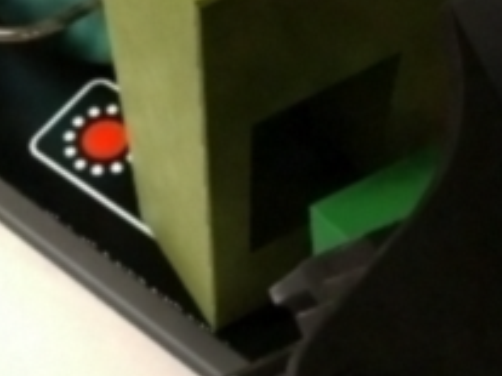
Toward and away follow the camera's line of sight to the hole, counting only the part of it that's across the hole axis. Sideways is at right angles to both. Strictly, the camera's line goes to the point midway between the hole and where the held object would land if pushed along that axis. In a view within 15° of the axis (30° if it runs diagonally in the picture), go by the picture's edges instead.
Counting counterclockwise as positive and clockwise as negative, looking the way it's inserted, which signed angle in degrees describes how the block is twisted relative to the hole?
-3°
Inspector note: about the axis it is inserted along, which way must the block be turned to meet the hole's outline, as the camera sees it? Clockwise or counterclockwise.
counterclockwise
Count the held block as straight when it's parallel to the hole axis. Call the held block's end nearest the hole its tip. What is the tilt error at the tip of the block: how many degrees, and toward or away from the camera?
14° away from the camera
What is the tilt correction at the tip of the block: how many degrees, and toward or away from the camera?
14° toward the camera
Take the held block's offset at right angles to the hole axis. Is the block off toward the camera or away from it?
away
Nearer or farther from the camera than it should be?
farther
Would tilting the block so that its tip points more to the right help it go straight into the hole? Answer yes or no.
yes
